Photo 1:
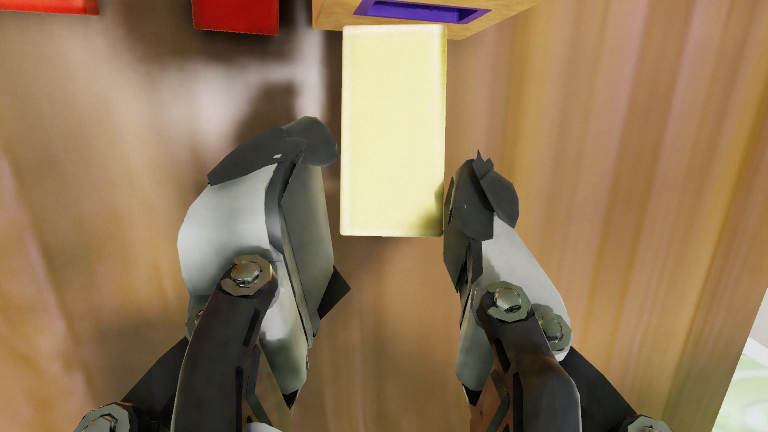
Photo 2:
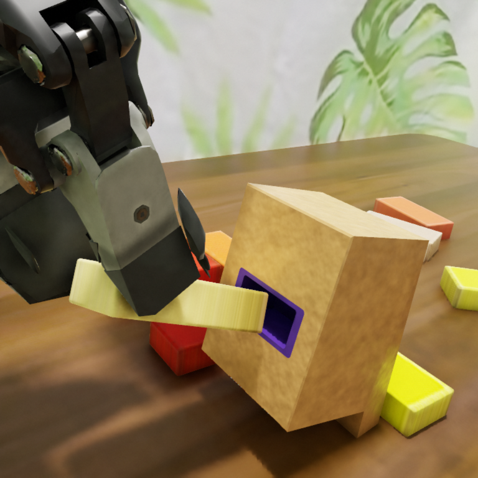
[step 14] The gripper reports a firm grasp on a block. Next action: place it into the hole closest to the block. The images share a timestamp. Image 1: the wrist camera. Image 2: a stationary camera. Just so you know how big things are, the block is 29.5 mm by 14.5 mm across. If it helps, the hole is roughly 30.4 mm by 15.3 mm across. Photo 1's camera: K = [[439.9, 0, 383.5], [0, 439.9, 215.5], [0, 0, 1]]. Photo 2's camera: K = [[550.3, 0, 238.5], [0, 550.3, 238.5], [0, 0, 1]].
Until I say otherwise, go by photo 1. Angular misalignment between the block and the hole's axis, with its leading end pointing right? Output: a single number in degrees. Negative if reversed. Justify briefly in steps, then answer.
Leading end at (395, 33)
50 mm back along its center line: (392, 202)
If it were straight, that would be at (391, 200)
The difference has a component of 1.7 px right
At about 3.24 px/mm, that's 1.7 / 3.24 = 0.5 mm
Its tail end leans asin(0.5 / 50) = 1° that way, so its leading end points left
Final answer: -1
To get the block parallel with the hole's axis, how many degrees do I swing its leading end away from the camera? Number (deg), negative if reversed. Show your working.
If it were straight, the block would be seen about 78° from end-on
It's seen about 69° from end-on
Its tail end leans 78 - 69 = 9° towards the camera, so its leading end points away from the camera
Final answer: -9
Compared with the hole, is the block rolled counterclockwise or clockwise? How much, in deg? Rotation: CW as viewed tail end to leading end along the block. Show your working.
Across its leading end, its midline runs from (346, 33) to (446, 32)
Matched to the hole, that would run from (346, 27) to (442, 38)
So it's rolled about 19° counterclockwise
Final answer: 19° counterclockwise
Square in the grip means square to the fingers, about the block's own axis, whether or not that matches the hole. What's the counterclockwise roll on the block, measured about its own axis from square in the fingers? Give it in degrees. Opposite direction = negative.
3
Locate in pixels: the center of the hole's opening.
(420, 12)
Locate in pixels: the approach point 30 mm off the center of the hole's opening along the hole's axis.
(416, 117)
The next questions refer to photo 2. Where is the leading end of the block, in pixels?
(239, 307)
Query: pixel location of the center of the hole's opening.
(263, 310)
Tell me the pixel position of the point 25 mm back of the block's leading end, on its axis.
(185, 299)
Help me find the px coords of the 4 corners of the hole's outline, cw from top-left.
(244, 274), (296, 311), (284, 349), (234, 309)
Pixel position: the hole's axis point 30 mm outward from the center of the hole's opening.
(196, 315)
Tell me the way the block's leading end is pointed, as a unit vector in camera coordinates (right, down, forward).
[0.74, 0.19, 0.65]
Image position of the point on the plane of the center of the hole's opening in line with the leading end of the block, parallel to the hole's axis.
(251, 306)
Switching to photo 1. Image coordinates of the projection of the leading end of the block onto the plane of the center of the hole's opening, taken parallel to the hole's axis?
(396, 12)
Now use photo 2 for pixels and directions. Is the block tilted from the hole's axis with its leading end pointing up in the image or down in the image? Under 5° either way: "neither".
down
